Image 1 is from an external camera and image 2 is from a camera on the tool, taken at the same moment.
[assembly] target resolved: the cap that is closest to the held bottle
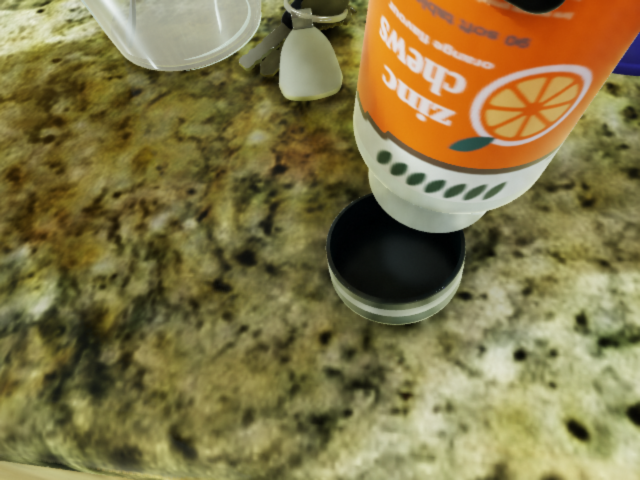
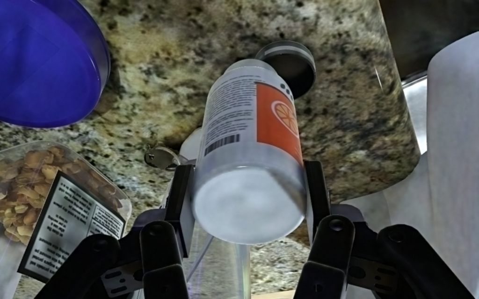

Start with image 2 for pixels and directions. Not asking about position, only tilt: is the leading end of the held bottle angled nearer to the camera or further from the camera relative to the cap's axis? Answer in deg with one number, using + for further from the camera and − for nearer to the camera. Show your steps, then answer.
Leading end at [250, 86]
50 mm back along its center line: [249, 134]
If it were straight, that would be at [248, 148]
The difference has a component of 12.4 px nearer to the camera
At about 1.22 px/mm, that's 12.4 / 1.22 = 10.2 mm
Its back end leans asin(10.2 / 50) = 12° that way, so its leading end points further from the camera
=> 12

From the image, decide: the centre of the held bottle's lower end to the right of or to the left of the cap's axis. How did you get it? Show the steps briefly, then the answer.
Leading end at [250, 86], cap at [284, 79]
Gap along the axis ≈ 6.7 mm
Pushed straight in, it lands at [250, 78]
Its miss has a component of 33.4 px to the left
Scale that way ≈ 1.59 px/mm
Offset = 33.4 / 1.59 = 21.0 mm
=> Left

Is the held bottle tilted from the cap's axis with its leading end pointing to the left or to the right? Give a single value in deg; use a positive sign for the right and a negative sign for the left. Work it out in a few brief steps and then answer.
Leading end at [250, 86]
50 mm back along its center line: [249, 134]
If it were straight, that would be at [248, 148]
The difference has a component of 2.0 px to the right
At about 1.87 px/mm, that's 2.0 / 1.87 = 1.1 mm
Its back end leans asin(1.1 / 50) = 1° that way, so its leading end points to the left
=> -1
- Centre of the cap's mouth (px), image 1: [394, 242]
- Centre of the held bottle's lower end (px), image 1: [431, 177]
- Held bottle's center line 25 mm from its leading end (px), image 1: [452, 122]
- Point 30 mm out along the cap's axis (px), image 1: [392, 172]
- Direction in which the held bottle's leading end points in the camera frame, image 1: [-0.04, 0.46, 0.89]
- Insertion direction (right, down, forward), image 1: [0.12, 0.56, 0.82]
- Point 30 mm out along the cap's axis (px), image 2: [285, 113]
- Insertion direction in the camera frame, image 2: [0.04, -0.77, 0.63]
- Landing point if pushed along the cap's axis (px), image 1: [430, 192]
